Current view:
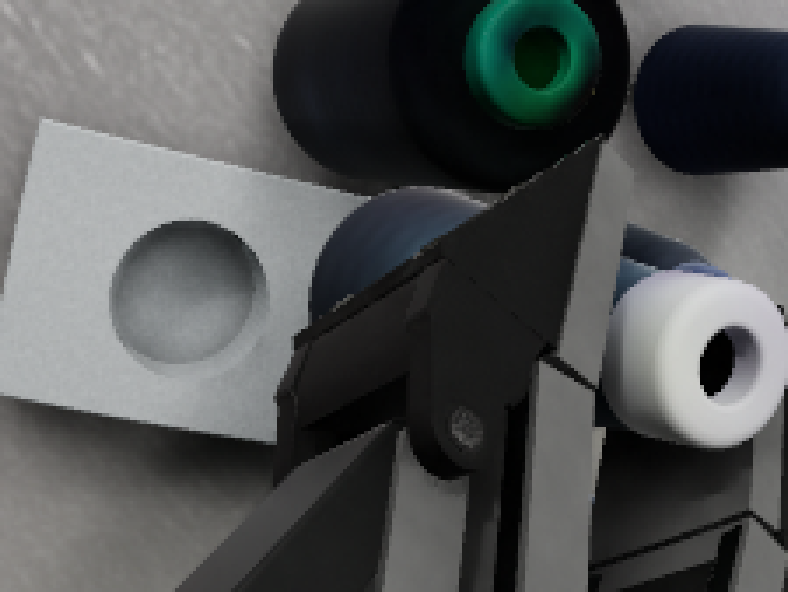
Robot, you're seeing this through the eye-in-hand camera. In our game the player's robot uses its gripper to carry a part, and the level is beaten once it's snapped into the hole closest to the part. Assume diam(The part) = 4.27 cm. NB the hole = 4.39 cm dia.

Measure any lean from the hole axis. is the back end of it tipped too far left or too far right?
right

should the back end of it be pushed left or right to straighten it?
left

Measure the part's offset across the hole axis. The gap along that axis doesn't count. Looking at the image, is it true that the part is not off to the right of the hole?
No

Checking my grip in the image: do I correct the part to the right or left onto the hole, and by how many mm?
Left, 26.8 mm

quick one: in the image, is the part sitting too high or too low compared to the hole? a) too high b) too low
a

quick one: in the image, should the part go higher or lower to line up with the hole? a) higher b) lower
b

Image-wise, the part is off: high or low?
High

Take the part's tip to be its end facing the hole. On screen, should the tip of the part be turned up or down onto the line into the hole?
up

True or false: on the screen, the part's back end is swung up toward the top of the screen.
True
